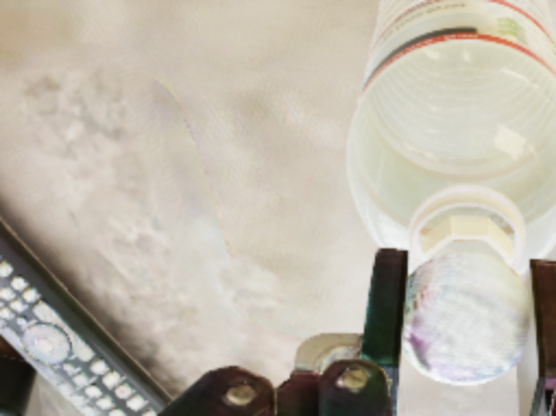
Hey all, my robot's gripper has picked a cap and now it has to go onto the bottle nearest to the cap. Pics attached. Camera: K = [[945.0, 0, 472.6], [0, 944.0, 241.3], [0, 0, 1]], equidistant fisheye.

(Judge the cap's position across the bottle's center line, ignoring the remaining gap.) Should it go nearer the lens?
No
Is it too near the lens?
Yes
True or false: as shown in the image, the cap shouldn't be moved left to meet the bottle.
True
